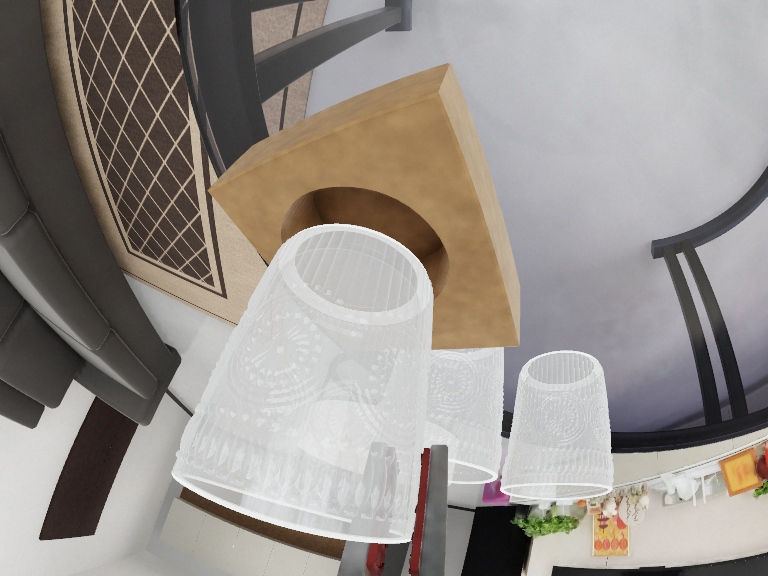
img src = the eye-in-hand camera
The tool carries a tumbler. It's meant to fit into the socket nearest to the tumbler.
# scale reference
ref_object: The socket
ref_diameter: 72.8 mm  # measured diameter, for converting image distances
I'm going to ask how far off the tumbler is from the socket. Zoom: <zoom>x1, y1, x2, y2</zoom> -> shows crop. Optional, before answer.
<zoom>90, 10, 550, 470</zoom>
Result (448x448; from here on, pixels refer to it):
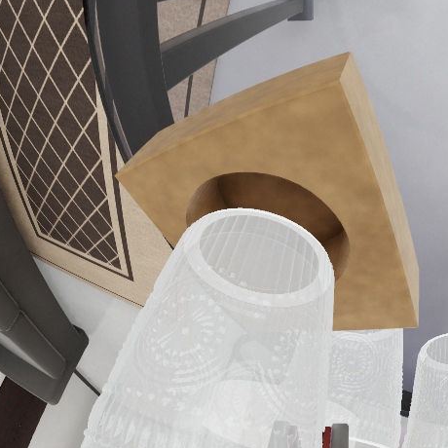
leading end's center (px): [257, 259]
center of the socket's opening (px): [263, 243]
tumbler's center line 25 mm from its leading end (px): [243, 308]
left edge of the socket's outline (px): [185, 212]
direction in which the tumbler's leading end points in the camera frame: [0.18, -0.79, 0.58]
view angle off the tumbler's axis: 54°
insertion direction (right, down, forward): [0.25, -0.75, 0.61]
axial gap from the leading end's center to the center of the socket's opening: 2 mm
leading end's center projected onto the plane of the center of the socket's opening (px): [259, 256]
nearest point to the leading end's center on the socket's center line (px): [262, 247]
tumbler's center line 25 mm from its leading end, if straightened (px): [239, 305]
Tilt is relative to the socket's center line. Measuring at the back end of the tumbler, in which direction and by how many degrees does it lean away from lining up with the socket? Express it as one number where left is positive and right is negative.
-5°
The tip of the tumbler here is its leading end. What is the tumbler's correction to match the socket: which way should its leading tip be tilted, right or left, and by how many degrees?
Right, 5 degrees
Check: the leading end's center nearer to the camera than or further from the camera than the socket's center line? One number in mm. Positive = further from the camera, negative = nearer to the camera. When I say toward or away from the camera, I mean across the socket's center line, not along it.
9
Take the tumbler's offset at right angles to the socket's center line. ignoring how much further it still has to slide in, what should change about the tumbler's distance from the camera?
make it closer
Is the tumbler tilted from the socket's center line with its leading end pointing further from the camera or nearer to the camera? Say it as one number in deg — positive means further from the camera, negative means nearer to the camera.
-1
